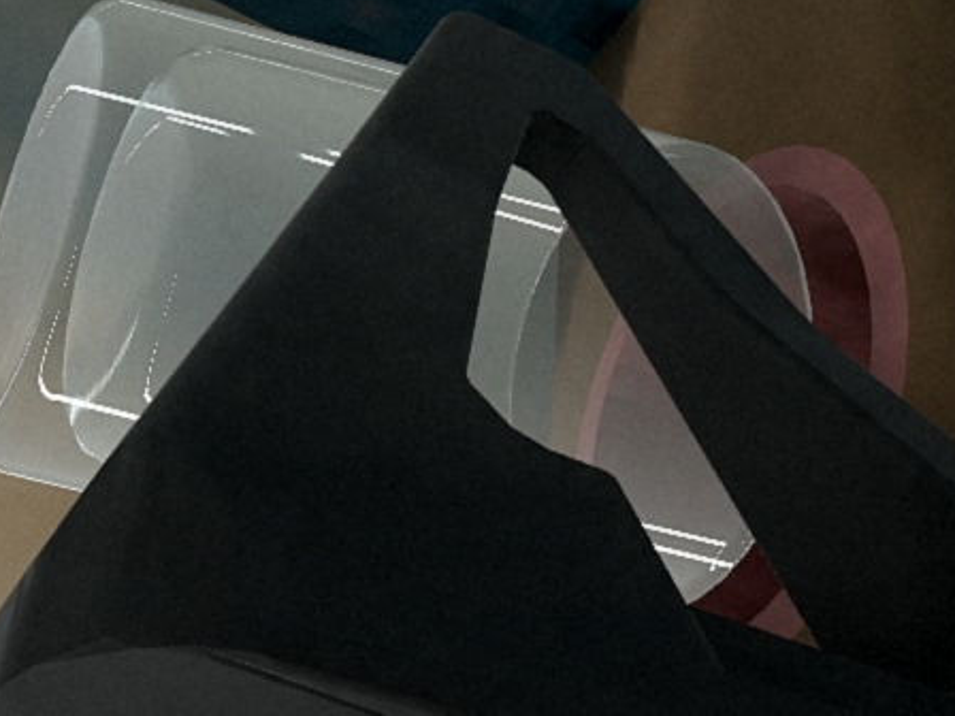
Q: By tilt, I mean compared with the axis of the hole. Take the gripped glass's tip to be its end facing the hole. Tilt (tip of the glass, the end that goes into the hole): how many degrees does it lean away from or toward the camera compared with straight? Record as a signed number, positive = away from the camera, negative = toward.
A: 12°
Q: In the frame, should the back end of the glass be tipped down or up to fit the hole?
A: up
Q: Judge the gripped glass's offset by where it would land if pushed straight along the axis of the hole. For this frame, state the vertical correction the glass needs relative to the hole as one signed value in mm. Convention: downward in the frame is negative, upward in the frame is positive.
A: -1 mm
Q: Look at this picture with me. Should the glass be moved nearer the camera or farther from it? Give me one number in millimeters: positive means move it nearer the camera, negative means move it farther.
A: -1 mm
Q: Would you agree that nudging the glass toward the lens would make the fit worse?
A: Yes
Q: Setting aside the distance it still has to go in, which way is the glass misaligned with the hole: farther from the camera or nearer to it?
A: Nearer
